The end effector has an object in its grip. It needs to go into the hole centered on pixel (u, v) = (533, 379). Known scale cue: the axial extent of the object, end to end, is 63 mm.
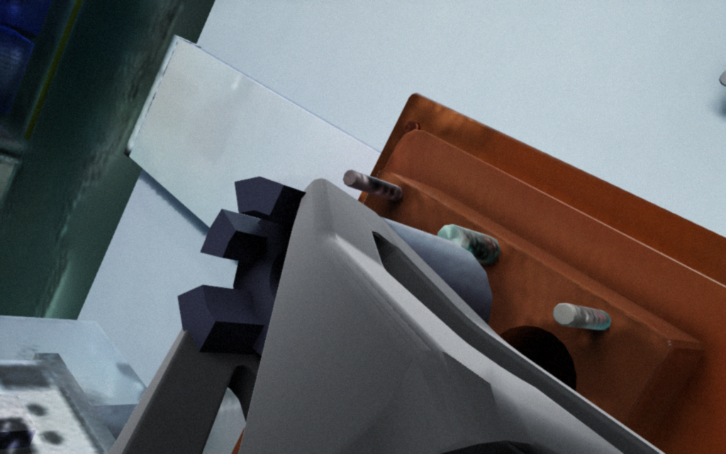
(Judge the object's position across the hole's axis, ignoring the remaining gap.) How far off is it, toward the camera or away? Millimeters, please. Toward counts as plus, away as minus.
+2.0 mm

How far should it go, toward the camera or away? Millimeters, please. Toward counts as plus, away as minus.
-2.0 mm

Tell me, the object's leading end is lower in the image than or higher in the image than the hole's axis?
Higher

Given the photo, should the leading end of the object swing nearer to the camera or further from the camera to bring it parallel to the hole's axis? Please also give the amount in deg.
Nearer, 5 degrees

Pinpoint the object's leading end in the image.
(434, 304)

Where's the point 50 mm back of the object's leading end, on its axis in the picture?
(295, 281)

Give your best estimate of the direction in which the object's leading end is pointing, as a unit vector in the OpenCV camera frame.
[0.55, 0.17, 0.82]

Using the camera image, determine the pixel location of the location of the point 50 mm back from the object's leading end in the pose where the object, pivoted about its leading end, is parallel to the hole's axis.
(275, 282)

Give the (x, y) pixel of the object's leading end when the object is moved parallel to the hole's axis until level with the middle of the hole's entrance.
(540, 318)
